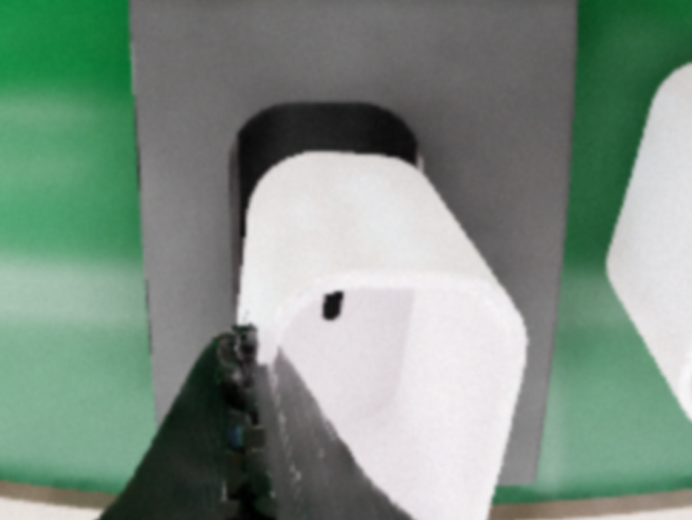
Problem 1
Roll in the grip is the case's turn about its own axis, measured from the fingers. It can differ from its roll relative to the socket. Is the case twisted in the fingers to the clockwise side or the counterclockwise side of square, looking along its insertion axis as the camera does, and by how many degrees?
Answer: the clockwise side, 7 degrees
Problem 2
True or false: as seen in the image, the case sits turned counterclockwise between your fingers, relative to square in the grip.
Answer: False
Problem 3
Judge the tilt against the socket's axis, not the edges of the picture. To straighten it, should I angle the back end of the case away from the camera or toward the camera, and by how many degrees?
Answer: Away from the camera, 2 degrees
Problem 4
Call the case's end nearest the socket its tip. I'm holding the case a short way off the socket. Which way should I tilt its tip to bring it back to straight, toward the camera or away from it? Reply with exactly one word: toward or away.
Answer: toward
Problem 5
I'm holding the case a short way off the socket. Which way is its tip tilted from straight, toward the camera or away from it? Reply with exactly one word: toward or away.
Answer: away
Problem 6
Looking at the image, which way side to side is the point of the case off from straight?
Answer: Left
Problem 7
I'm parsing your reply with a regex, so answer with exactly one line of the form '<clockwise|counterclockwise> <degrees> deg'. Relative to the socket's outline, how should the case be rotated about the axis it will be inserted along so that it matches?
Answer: counterclockwise 7 deg
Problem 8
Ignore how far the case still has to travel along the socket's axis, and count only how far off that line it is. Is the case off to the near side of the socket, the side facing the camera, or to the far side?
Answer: far
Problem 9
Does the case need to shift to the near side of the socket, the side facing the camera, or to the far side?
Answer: near
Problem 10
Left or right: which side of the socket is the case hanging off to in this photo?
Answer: right
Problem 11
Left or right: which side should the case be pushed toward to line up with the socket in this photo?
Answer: left
